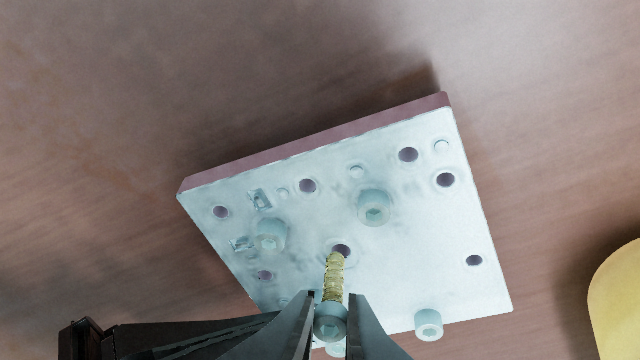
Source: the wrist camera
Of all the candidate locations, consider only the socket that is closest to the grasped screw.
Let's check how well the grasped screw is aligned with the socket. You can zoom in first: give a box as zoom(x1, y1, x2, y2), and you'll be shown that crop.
zoom(270, 210, 370, 310)
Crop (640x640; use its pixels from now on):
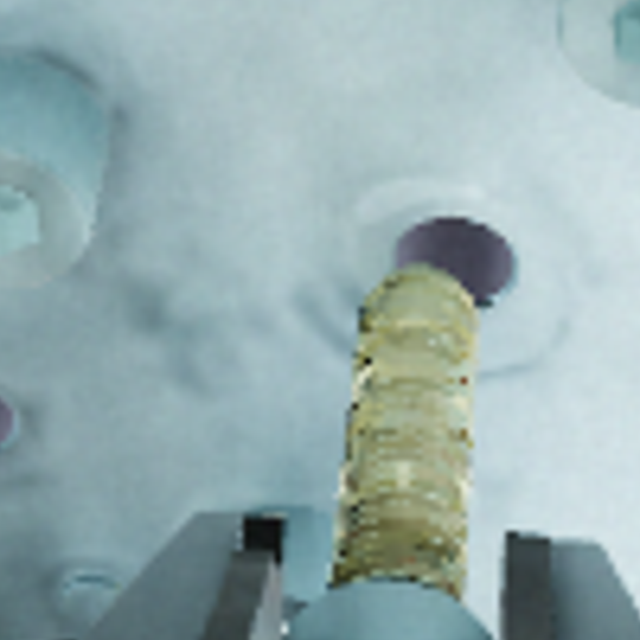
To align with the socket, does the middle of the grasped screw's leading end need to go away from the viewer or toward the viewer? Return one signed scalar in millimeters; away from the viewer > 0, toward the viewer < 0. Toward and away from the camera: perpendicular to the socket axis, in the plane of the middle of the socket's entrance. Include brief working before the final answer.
Leading end at [417, 305], socket at [453, 265]
Gap along the axis ≈ 2.4 mm
Pushed straight in, it lands at [419, 279]
Its miss has a component of 17.2 px away from the viewer
Scale that way ≈ 10.89 px/mm
Offset = 17.2 / 10.89 = 1.6 mm
Answer: -1.6
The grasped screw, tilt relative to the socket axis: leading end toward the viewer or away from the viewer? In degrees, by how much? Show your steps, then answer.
If it were straight, the grasped screw would be seen about 45° from end-on
It's seen about 34° from end-on
Its back end leans 45 - 34 = 11° toward the viewer, so its leading end points away from the viewer
Answer: Away, 11 degrees
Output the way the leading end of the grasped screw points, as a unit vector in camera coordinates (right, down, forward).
[0.08, -0.42, 0.91]
